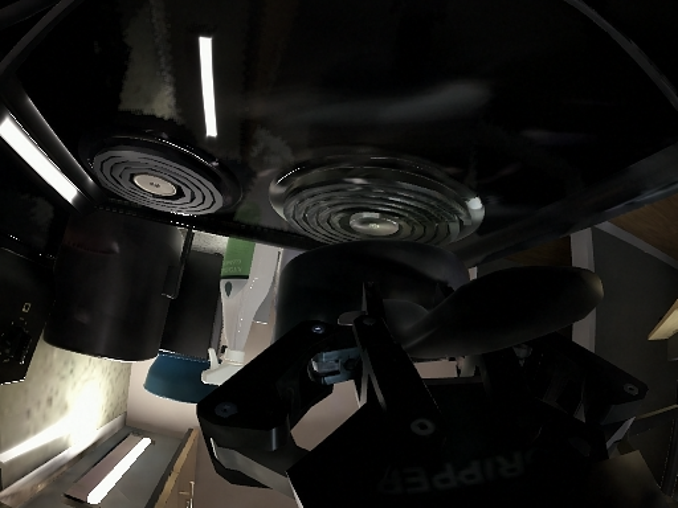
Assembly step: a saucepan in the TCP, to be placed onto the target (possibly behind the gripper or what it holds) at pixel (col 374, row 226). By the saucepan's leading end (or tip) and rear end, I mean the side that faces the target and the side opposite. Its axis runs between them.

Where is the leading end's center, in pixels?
(374, 272)

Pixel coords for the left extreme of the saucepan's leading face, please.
(289, 273)

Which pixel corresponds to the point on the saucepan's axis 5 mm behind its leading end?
(374, 277)

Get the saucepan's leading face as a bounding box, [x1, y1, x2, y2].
[288, 237, 459, 294]

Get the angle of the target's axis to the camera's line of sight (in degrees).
69°

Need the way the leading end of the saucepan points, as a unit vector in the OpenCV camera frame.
[0.01, -0.93, 0.37]

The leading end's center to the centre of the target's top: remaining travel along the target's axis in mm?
43 mm

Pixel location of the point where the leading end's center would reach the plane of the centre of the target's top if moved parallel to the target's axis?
(378, 231)

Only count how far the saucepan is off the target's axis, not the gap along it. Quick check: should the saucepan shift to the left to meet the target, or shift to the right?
It should shift to the left.

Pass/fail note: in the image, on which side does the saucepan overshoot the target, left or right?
Right

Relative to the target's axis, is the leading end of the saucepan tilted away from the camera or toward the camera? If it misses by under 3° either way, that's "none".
away

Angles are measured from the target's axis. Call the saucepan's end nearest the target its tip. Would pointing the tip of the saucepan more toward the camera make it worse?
No

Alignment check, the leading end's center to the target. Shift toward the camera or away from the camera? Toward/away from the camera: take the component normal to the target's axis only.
toward

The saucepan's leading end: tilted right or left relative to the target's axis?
left

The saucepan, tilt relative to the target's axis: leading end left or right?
left
